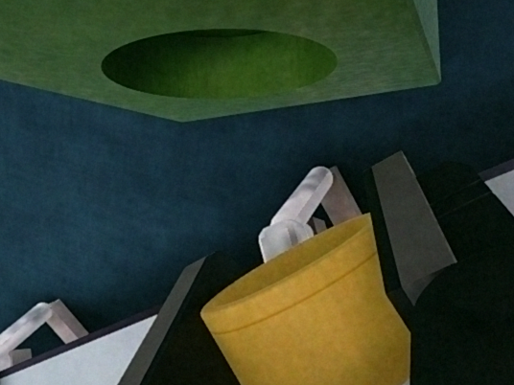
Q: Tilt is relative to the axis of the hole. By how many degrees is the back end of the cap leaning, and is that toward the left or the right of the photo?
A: 26°, toward the right.
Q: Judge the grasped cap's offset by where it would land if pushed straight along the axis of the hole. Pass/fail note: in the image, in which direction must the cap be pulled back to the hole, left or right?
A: Left
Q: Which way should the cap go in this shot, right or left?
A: It should go left.
